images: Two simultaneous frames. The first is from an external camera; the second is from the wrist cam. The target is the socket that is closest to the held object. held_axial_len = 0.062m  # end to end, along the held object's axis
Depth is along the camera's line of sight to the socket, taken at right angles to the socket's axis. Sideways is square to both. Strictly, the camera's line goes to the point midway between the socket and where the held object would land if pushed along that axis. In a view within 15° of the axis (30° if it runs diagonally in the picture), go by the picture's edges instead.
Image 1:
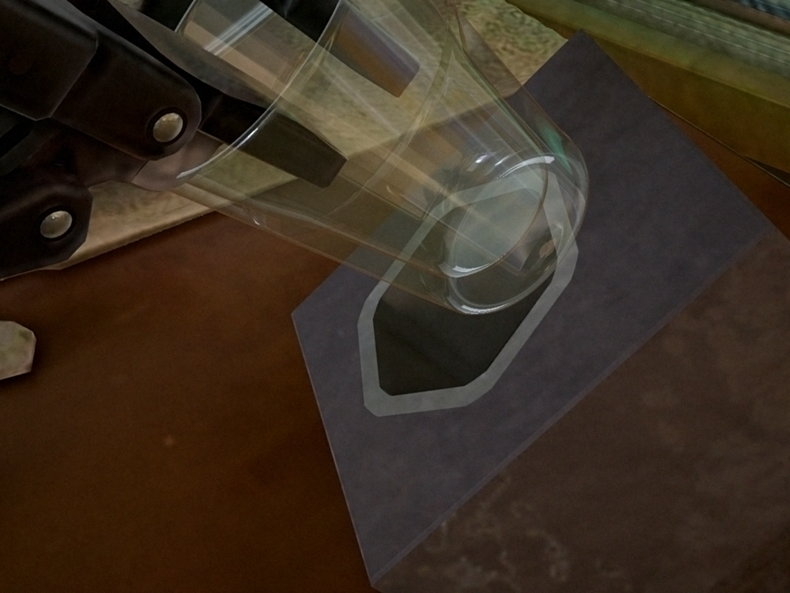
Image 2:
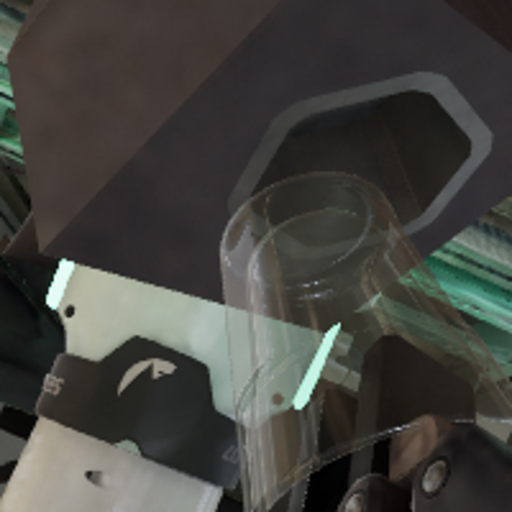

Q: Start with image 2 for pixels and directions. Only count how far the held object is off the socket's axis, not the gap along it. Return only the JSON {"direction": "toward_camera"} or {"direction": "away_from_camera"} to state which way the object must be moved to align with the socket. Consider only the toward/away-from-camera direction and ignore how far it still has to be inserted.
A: {"direction": "toward_camera"}

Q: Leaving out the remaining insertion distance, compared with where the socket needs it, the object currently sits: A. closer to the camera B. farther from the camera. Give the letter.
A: B

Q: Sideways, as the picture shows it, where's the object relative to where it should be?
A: Too far left

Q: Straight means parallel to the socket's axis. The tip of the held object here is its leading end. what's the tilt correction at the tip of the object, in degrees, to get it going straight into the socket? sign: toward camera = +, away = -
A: +4°
